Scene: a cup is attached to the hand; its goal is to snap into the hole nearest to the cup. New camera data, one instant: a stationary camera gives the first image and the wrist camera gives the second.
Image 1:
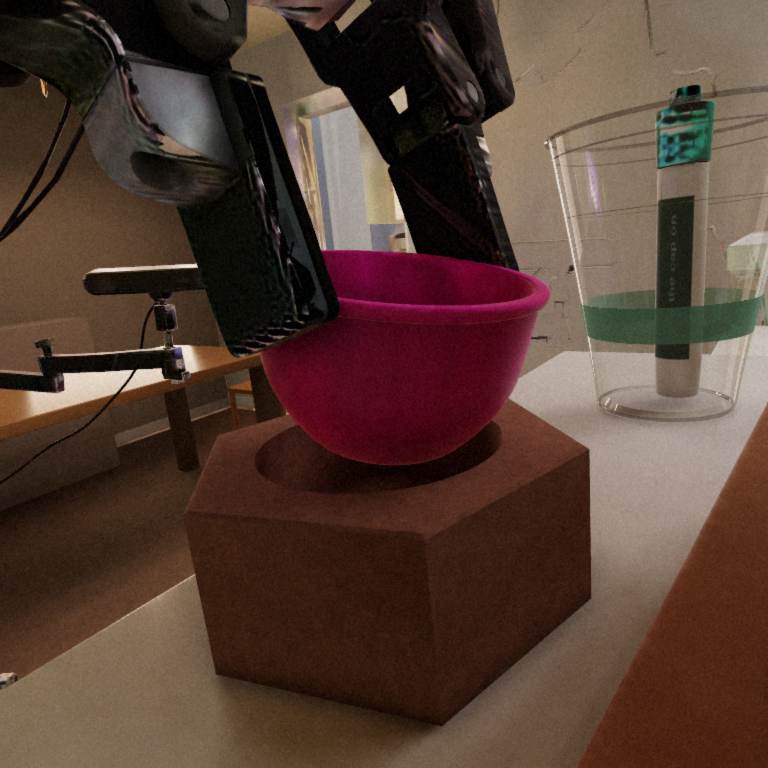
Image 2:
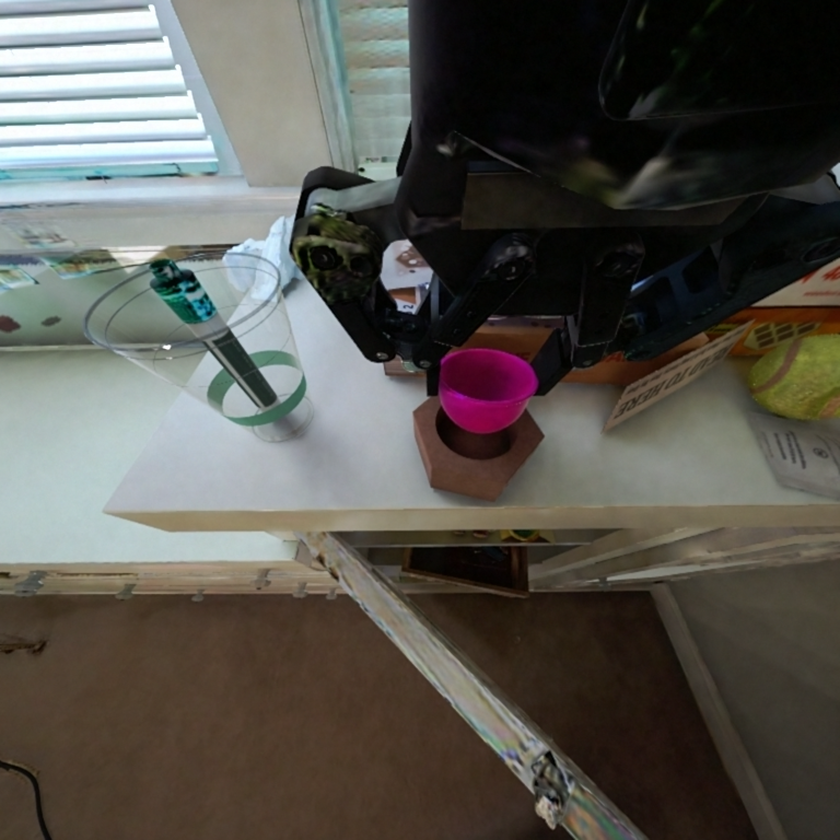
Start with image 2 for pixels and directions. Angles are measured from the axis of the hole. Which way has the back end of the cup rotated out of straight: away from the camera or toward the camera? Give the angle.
Away from the camera, 12°

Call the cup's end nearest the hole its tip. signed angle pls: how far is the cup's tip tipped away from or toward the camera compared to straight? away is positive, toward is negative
-12°

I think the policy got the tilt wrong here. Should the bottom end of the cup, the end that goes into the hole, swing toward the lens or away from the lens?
away

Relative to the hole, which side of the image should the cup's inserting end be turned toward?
Left

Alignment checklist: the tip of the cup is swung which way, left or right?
right

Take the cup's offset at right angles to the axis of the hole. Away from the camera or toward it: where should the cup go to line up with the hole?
Toward it
